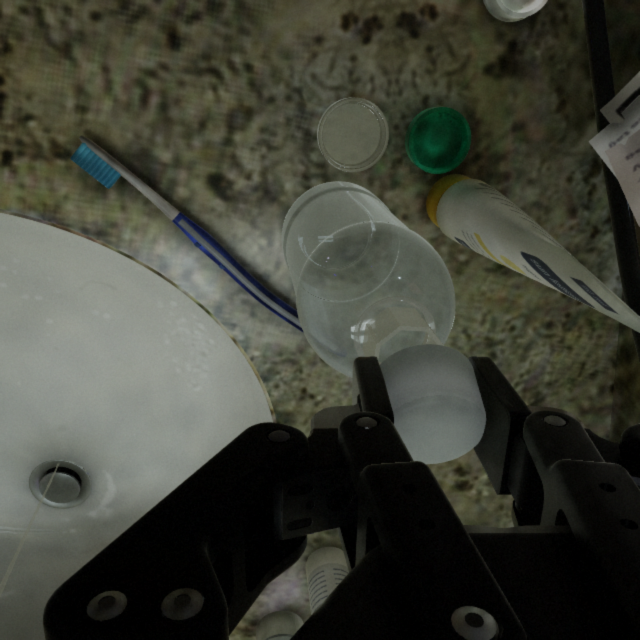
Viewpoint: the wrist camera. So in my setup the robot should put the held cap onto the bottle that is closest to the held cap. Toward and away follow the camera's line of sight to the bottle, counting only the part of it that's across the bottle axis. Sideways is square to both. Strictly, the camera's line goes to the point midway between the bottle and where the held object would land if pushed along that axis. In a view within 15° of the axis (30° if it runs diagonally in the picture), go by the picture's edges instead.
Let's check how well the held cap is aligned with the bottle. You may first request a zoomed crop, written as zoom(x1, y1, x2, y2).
zoom(290, 250, 490, 450)
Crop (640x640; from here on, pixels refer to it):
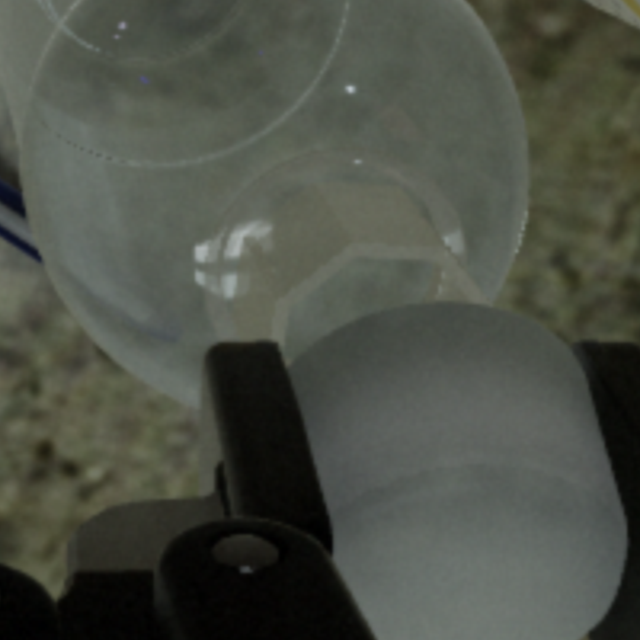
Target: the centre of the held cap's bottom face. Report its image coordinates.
(424, 420)
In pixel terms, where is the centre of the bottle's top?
(380, 351)
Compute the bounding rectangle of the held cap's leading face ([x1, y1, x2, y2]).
[261, 300, 588, 527]
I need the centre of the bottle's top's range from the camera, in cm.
18.1 cm
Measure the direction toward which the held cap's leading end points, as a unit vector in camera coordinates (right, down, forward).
[-0.02, -0.64, 0.77]
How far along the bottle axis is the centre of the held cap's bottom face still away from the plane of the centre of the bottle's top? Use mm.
15 mm
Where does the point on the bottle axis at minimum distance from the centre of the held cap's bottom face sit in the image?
(421, 424)
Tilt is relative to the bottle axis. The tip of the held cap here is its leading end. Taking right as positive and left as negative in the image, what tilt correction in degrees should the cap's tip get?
-13°
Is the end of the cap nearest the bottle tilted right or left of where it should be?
right
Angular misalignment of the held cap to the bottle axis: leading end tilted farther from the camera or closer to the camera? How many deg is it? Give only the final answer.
Closer, 13°
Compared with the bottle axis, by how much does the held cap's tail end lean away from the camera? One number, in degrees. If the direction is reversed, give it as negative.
13
